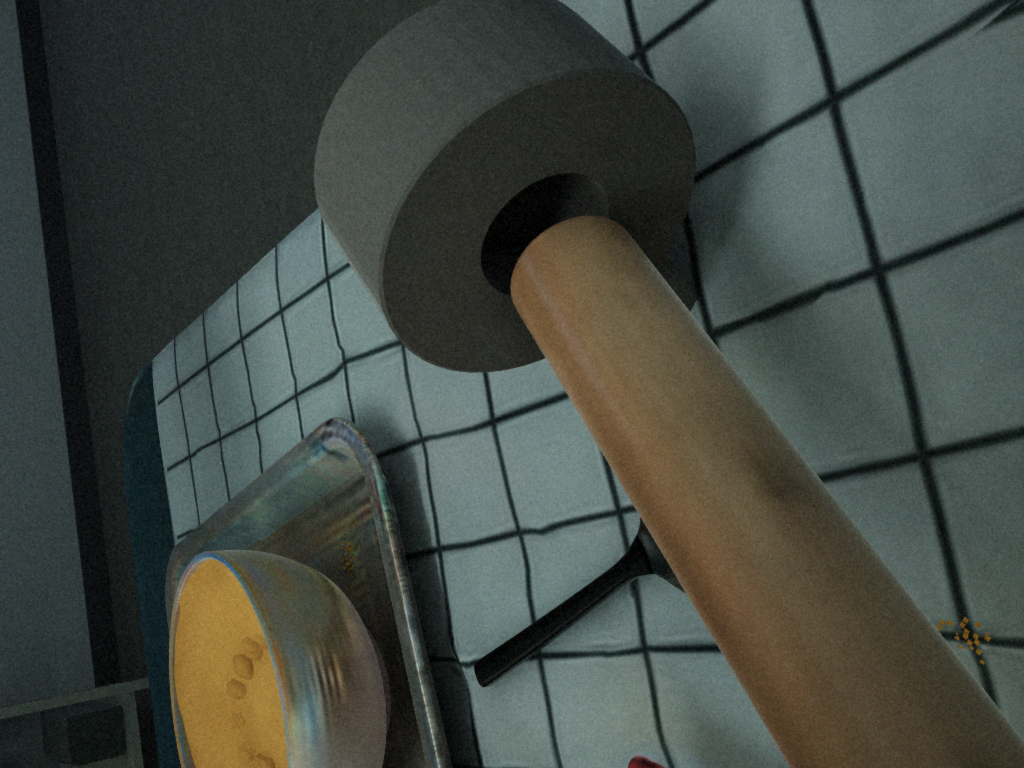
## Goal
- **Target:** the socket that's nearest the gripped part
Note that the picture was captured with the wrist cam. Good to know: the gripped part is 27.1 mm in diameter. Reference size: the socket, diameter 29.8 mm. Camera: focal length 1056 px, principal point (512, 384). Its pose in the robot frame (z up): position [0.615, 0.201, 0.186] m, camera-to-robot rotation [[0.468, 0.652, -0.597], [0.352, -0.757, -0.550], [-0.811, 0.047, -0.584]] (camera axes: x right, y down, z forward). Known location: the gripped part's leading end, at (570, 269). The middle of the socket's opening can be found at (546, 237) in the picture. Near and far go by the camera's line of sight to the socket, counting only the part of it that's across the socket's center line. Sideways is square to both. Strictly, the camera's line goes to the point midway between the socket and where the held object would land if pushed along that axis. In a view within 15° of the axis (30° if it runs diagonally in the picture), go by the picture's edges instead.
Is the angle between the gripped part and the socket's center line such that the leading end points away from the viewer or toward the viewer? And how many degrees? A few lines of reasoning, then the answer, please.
If it were straight, the gripped part would be seen about 50° from end-on
It's seen about 44° from end-on
Its back end leans 50 - 44 = 6° toward the viewer, so its leading end points away from the viewer
So: Away, 6 degrees
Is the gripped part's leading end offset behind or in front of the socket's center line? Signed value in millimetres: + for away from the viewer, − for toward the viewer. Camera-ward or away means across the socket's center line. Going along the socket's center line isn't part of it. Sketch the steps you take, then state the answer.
Leading end at (570, 269), socket at (546, 237)
Gap along the axis ≈ 7.2 mm
Pushed straight in, it lands at (553, 249)
Its miss has a component of 13.6 px away from the viewer
Scale that way ≈ 3.24 px/mm
Offset = 13.6 / 3.24 = 4.2 mm
So: 4.2
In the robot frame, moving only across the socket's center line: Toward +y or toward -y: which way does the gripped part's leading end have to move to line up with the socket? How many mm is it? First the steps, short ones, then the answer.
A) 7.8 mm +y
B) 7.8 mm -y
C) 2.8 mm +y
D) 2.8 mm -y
Move to the right ≈ 0.5 mm, along [0.00, 0.82, -0.58]
Move away from the viewer ≈ -4.2 mm, along [0.00, -0.58, -0.82]
y: 0.5 × 0.82 + -4.2 × -0.58 = 2.8 mm
So: C
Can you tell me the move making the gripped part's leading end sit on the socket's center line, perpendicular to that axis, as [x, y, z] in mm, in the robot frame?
[0.0, 2.9, 3.1]
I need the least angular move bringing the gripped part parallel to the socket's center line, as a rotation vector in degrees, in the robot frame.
[0, 8, 0]
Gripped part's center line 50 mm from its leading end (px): (686, 439)
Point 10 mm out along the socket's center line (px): (571, 265)
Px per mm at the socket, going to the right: 5.0
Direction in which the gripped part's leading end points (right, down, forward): [-0.36, -0.65, 0.67]
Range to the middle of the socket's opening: 21.6 cm
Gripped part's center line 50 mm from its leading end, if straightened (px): (715, 438)
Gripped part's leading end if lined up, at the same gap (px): (564, 257)
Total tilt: 8 degrees
